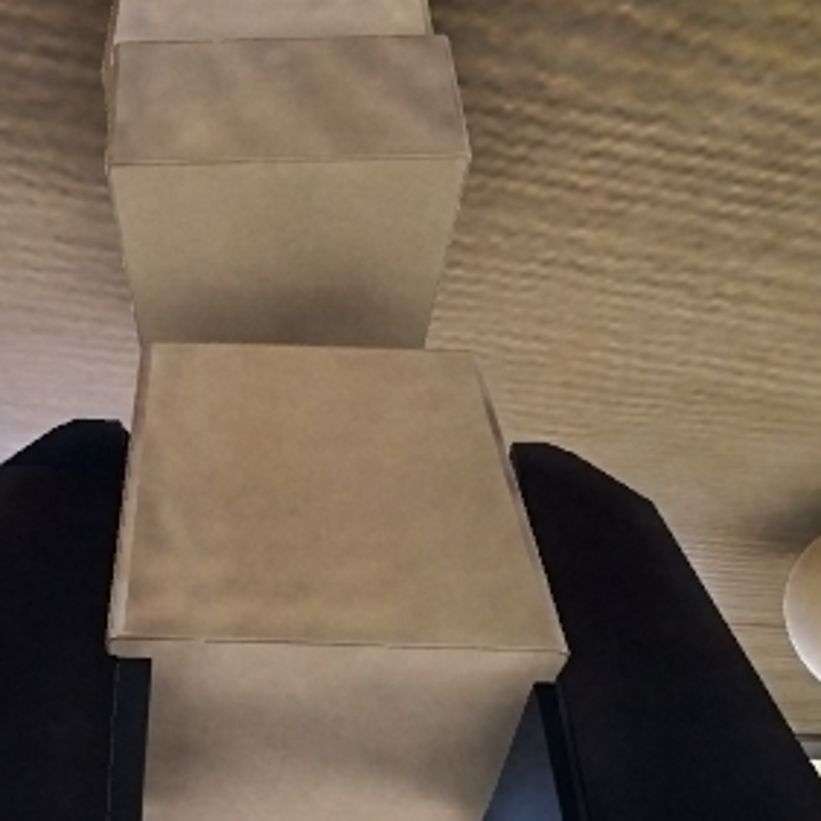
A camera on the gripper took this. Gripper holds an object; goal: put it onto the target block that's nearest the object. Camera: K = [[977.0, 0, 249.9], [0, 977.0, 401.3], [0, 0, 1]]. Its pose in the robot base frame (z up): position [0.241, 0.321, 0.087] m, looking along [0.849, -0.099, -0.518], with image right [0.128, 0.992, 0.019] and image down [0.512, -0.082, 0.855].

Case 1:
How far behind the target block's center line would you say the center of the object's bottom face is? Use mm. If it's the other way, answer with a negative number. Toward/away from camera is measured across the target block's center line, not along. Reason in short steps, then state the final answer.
Leading end at x=301, y=458, target block at x=282, y=367
Gap along the axis ≈ 12.2 mm
Pushed straight on, it lands at x=295, y=354
Its miss has a component of 12.6 px toward the viewer
Scale that way ≈ 5.29 px/mm
Offset = 12.6 / 5.29 = 2.4 mm
So: -2.4

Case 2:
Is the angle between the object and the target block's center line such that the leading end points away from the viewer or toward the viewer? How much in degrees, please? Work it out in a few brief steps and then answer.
If it were straight, the object would be seen about 62° from end-on
It's seen about 47° from end-on
Its rear end leans 62 - 47 = 15° toward the viewer, so its leading end points away from the viewer
So: 15° away

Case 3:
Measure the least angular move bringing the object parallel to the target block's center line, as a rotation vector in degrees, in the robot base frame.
[1, 15, 0]

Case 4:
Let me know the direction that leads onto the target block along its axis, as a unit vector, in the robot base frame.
[0.00, 0.00, -1.00]

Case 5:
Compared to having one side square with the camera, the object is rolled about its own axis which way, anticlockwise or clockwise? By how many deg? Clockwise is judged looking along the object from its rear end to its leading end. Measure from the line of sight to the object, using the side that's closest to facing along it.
6° clockwise

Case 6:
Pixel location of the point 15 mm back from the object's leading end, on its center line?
x=307, y=585

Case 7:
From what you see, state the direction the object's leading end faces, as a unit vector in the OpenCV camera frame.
[0.00, -0.69, 0.73]

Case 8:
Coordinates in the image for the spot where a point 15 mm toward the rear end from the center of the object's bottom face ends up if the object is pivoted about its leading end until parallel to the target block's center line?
x=309, y=607

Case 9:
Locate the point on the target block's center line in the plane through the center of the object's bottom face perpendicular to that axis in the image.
x=286, y=470
